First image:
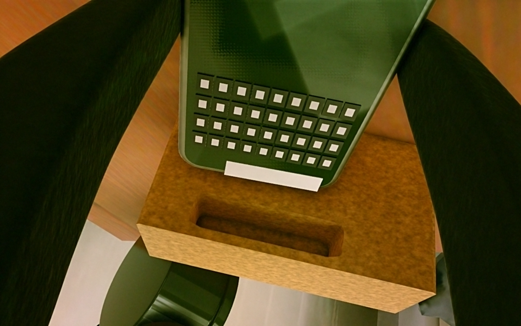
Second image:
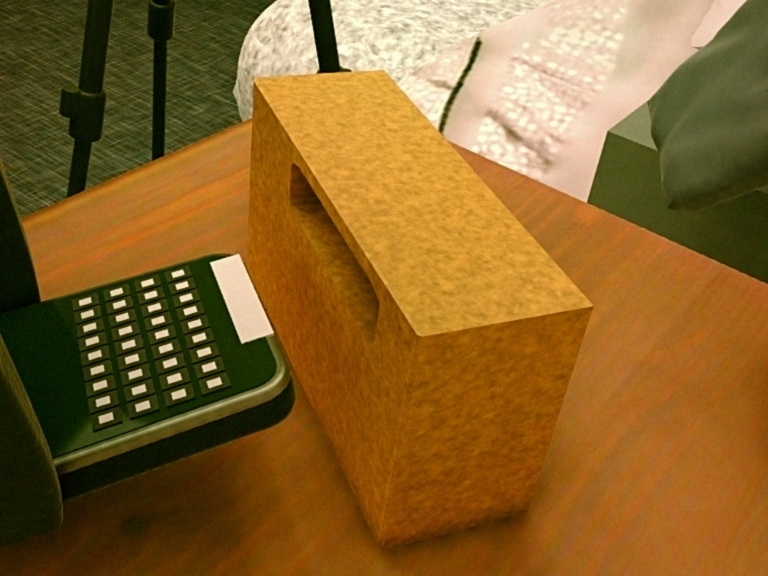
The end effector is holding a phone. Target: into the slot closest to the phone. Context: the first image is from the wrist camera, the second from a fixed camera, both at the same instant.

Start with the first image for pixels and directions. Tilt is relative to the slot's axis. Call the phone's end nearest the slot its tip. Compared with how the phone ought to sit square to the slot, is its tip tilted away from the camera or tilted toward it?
Toward it
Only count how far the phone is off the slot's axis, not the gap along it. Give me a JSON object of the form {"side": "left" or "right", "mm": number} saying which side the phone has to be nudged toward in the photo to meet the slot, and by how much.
{"side": "right", "mm": 8}
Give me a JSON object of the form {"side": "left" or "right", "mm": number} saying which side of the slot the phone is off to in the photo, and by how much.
{"side": "left", "mm": 8}
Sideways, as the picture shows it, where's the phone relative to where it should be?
Too far left
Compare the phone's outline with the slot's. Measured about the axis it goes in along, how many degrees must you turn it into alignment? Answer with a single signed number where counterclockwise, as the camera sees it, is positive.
-5 degrees
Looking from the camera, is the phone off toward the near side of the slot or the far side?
Far side
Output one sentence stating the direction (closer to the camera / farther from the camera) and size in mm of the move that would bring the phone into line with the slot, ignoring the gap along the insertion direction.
Move it 12 mm closer to the camera.
